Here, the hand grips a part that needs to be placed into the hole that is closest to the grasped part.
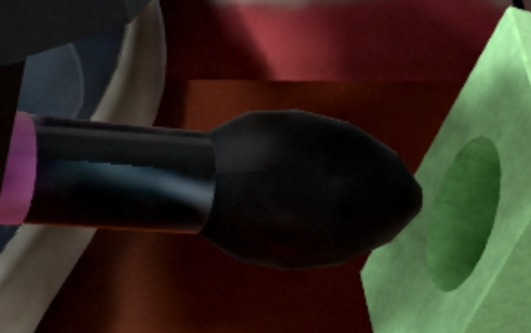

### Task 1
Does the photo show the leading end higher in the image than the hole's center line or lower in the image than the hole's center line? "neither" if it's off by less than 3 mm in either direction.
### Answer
neither
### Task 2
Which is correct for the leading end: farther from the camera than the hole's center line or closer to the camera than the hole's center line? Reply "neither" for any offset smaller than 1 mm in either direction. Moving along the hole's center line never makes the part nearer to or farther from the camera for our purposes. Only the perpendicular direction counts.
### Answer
neither
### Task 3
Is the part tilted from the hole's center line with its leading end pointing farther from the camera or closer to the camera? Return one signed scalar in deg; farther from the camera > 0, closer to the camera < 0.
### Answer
2
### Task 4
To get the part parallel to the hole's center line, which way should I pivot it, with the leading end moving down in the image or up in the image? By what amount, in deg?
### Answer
down, 10°
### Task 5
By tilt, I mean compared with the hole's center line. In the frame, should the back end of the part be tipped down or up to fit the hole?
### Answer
up
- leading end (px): (416, 199)
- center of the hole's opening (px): (462, 214)
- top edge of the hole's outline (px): (484, 135)
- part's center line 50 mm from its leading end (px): (138, 177)
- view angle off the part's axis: 67°
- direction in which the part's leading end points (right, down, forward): [0.94, 0.06, 0.35]
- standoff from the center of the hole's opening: 8.8 mm
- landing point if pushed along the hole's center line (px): (462, 212)
